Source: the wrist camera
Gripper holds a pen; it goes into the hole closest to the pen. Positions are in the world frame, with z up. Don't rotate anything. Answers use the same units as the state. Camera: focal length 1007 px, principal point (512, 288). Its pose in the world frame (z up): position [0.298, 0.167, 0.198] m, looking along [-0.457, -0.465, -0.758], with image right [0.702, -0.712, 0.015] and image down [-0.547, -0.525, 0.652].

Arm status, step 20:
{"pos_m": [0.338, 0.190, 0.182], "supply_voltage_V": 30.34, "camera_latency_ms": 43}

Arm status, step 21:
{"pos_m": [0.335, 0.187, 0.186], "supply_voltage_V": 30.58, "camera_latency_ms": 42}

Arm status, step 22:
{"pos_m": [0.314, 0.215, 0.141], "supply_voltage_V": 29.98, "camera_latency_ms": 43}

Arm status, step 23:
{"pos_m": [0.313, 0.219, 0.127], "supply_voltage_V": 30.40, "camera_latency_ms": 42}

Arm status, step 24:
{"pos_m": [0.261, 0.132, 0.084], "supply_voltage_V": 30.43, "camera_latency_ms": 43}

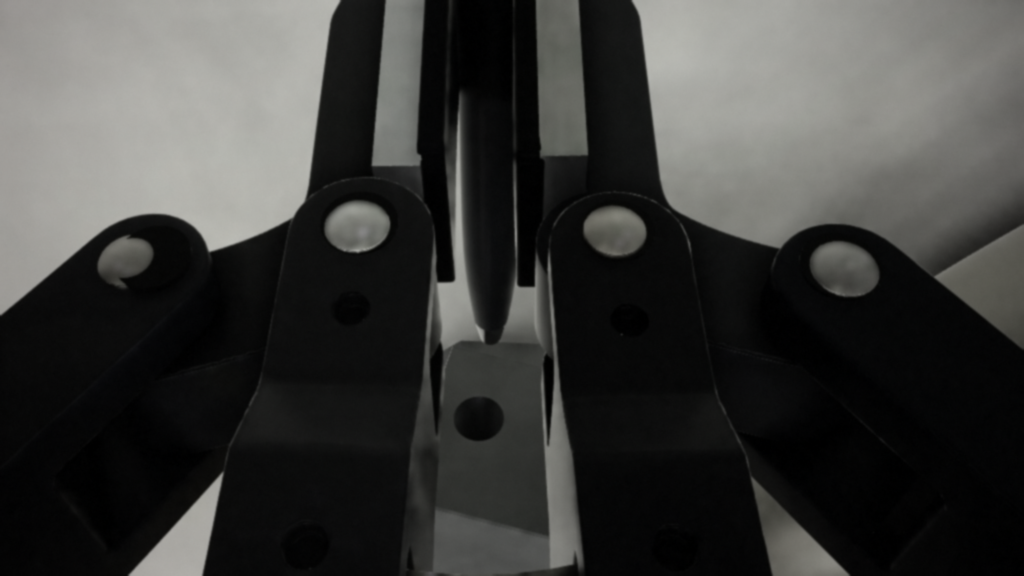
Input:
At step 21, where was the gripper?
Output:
[0.335, 0.187, 0.186]

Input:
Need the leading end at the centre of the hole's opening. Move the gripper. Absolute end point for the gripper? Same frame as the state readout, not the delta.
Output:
[0.235, 0.110, 0.072]
